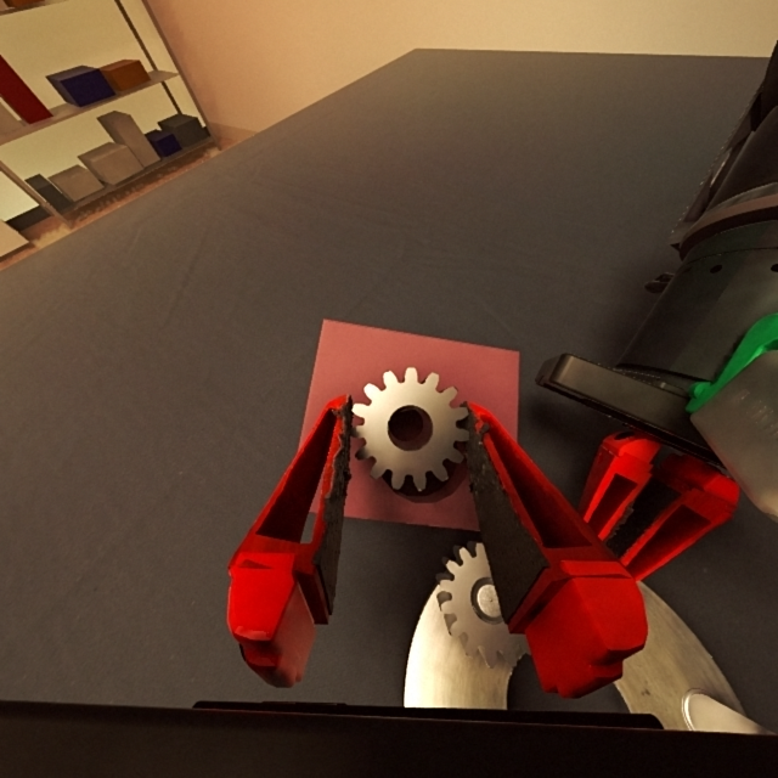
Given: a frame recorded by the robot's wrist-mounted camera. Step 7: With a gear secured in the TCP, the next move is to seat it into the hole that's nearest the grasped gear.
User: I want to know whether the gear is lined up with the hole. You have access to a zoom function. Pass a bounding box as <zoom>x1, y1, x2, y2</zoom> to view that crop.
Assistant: <zoom>240, 320, 510, 590</zoom>
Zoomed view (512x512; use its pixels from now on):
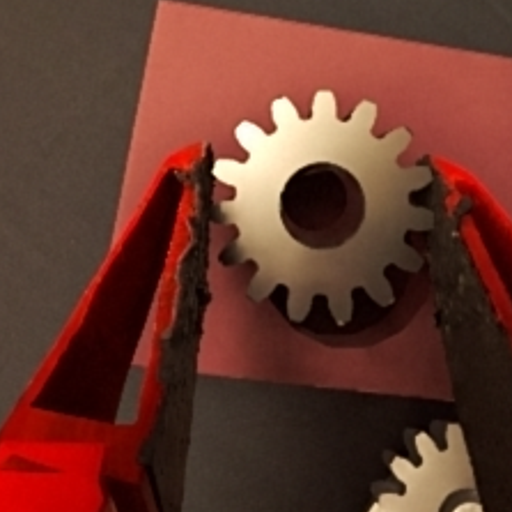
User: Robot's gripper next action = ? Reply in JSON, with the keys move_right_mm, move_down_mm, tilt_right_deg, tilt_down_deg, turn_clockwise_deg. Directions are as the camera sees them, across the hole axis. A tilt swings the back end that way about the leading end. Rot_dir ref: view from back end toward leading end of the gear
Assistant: {"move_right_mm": 9.8, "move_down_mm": 12.6, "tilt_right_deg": 7, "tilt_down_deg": -7, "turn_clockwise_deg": 0}
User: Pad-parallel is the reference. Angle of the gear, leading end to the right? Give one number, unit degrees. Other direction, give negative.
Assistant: 0
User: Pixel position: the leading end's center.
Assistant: [314, 197]
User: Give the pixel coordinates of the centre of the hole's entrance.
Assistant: [349, 252]
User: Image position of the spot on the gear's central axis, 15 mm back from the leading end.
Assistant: [318, 201]
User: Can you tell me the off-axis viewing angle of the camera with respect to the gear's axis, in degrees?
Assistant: 5
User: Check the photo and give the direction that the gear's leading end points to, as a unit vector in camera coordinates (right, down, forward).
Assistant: [0.01, 0.08, 1.00]
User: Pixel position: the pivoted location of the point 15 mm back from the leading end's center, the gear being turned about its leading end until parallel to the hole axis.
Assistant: [327, 192]
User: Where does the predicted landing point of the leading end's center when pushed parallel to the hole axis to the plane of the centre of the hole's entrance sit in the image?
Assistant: [308, 199]
